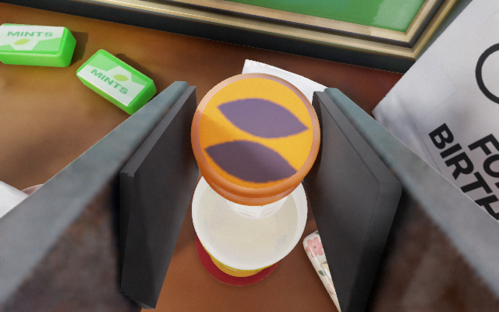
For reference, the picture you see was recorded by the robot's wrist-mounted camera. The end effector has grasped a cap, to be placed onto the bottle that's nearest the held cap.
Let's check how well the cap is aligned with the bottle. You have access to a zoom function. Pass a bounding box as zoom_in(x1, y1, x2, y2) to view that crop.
zoom_in(130, 40, 340, 250)
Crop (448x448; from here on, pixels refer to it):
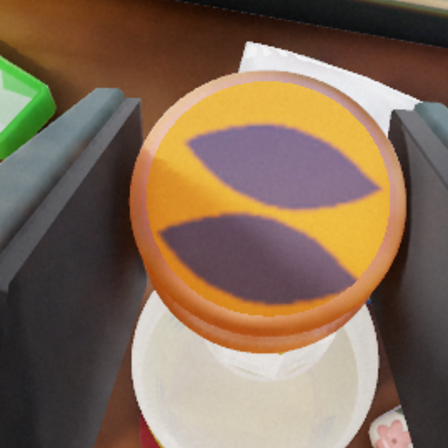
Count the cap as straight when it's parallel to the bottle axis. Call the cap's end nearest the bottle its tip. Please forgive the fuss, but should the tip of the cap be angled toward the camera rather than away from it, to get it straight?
Yes
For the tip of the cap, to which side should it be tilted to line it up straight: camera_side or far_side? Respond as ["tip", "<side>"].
["tip", "camera_side"]
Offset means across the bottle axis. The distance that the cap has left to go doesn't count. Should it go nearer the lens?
No
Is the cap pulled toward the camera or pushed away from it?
pulled
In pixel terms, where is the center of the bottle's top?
(275, 286)
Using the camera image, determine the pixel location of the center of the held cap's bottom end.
(263, 232)
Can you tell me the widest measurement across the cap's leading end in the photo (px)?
240 px
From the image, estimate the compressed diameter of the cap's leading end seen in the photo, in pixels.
233 px
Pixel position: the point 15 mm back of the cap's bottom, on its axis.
(267, 205)
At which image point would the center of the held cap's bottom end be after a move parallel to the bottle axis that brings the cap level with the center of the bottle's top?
(251, 293)
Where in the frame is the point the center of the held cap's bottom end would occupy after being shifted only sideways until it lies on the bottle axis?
(294, 223)
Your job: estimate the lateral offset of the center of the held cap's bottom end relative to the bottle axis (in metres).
0.0047 m
